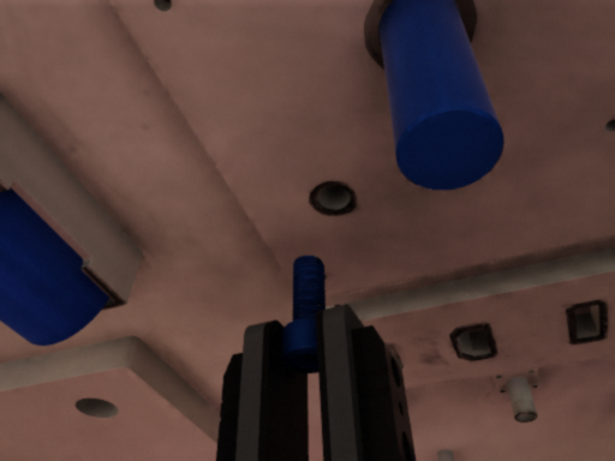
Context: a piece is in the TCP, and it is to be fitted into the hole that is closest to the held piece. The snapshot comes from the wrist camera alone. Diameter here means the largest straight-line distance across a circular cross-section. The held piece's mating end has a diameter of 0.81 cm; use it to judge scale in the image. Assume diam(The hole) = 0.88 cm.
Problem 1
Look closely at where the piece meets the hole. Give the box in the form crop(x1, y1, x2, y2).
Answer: crop(230, 110, 480, 360)
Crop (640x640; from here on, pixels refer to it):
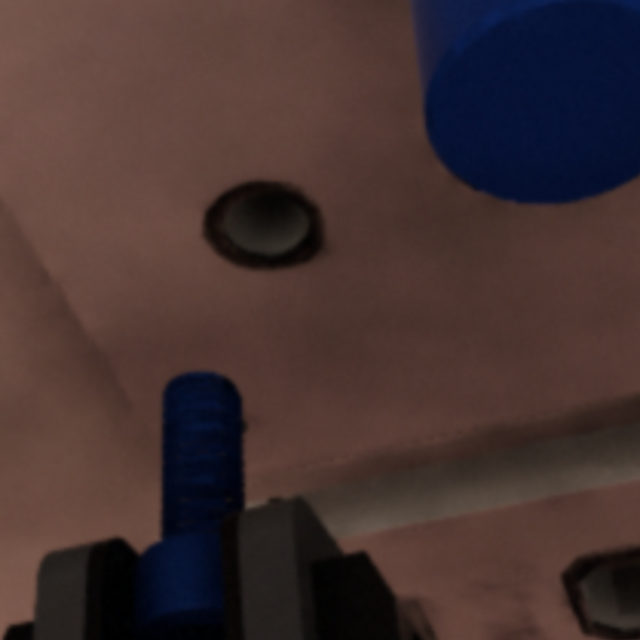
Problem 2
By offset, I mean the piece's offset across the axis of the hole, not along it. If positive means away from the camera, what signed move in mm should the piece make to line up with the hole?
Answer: -12.1 mm
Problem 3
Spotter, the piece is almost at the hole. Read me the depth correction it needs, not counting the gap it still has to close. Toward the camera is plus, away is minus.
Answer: +12.1 mm
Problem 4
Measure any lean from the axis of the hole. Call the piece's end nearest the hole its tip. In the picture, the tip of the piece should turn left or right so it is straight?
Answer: right
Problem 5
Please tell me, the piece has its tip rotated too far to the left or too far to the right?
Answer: Too far to the left.
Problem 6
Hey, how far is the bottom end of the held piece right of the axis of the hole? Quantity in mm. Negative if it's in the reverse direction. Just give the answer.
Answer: -6.2
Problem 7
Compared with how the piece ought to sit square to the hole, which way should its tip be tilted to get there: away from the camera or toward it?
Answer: Away from the camera
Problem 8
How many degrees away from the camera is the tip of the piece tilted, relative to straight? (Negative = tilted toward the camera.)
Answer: -3°
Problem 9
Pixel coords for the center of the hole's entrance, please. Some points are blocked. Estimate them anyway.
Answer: (266, 227)
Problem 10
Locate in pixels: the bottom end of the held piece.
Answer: (202, 395)
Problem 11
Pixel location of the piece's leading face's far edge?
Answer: (202, 419)
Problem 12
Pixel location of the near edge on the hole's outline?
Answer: (267, 194)
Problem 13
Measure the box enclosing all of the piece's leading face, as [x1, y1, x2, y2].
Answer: [162, 370, 242, 419]
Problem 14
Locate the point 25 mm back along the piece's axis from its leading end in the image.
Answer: (203, 613)
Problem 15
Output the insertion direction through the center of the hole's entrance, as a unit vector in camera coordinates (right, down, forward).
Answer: [0.03, -0.72, 0.70]
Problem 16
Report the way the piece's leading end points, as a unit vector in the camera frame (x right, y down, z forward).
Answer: [0.00, -0.75, 0.66]
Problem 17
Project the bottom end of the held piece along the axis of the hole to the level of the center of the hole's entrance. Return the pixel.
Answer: (205, 308)
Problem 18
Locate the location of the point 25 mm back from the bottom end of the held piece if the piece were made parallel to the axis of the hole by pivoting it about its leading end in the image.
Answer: (194, 604)
